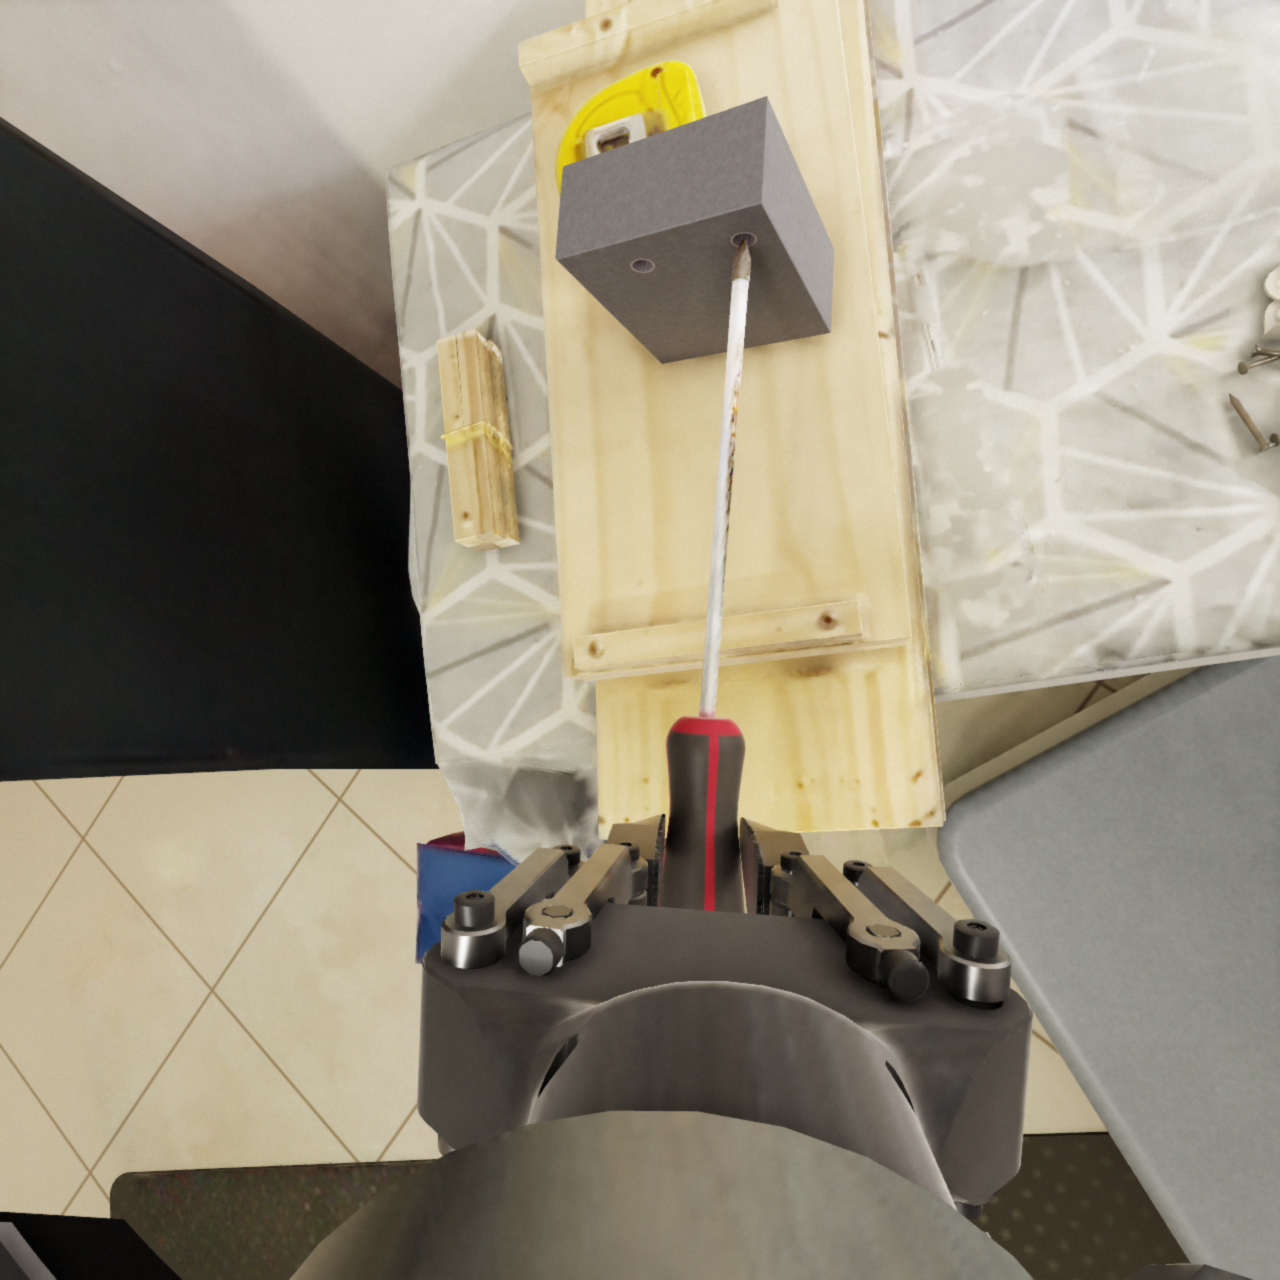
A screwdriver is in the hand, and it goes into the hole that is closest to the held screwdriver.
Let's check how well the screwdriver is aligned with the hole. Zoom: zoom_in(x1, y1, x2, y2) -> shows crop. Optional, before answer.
zoom_in(680, 220, 810, 350)
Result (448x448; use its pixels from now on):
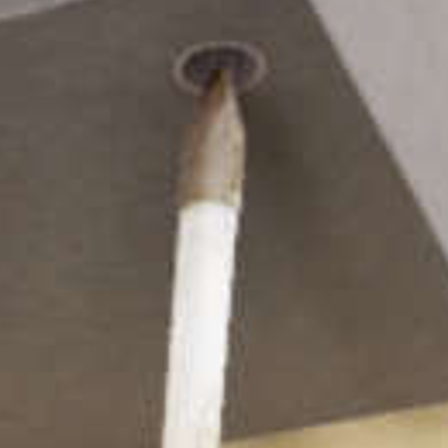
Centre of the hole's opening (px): x=219, y=68
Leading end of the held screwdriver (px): x=218, y=72
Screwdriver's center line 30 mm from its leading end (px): x=201, y=408
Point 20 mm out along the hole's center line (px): x=207, y=282
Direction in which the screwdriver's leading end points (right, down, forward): [0.05, -1.00, 0.03]
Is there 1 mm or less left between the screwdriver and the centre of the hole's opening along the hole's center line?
Yes
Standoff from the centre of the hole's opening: 0.7 mm
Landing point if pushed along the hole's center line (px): x=219, y=65
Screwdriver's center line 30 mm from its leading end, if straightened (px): x=201, y=396
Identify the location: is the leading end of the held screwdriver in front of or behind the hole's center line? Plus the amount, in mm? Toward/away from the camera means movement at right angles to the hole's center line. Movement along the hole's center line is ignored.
In front, 0.4 mm
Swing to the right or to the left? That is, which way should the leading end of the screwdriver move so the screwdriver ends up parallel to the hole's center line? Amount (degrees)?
0°
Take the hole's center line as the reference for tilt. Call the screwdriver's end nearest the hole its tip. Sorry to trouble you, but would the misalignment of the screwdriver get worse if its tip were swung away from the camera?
No
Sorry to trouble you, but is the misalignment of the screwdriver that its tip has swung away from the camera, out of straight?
No
